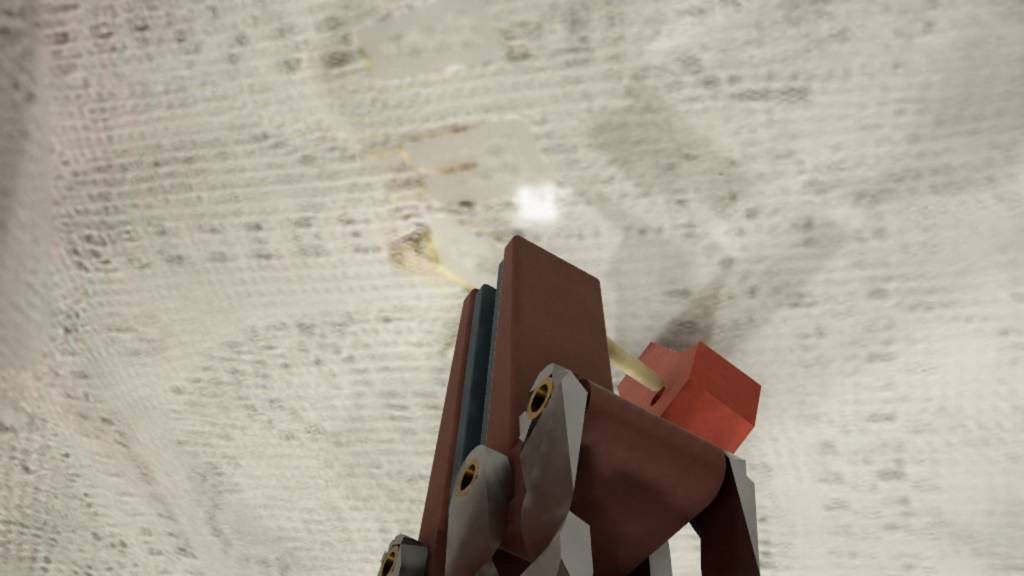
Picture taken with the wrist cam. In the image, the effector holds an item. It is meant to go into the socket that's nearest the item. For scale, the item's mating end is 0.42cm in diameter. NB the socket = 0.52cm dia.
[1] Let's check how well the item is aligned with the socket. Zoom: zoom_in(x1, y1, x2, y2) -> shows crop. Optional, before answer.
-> zoom_in(560, 310, 670, 420)
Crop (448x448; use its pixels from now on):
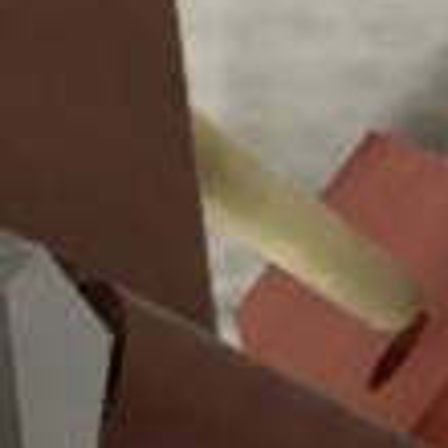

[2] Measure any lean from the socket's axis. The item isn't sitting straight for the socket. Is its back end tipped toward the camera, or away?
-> Toward

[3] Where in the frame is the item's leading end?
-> (408, 311)

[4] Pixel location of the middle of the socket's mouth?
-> (398, 351)

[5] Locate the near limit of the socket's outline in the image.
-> (406, 357)

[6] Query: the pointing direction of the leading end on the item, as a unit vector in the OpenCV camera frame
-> [0.79, 0.56, 0.25]

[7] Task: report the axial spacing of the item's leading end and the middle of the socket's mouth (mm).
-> 0.8 mm

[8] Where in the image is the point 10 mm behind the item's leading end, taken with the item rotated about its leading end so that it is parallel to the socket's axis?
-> (255, 199)

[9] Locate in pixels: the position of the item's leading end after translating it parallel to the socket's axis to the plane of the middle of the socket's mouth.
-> (420, 320)
